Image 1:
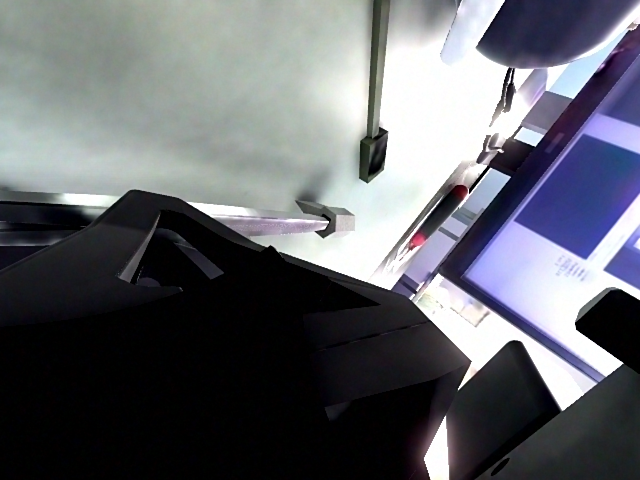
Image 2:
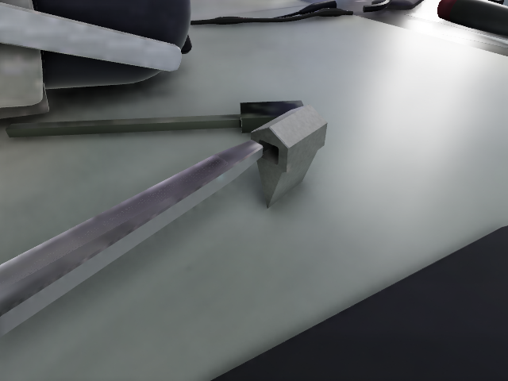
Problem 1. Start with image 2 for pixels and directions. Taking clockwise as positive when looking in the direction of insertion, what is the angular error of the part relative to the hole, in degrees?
7°
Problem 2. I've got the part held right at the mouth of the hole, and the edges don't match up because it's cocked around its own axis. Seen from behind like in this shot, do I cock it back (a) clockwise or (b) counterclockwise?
b
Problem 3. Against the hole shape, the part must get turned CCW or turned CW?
CCW
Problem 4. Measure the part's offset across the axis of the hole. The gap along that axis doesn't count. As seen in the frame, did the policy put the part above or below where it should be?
Above
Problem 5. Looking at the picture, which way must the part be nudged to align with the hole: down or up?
Down
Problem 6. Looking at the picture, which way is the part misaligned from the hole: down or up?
Up
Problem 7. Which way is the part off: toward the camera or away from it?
Toward the camera, 1.2 mm.
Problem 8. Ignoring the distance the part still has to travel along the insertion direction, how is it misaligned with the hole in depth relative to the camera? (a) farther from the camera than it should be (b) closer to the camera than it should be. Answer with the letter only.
b
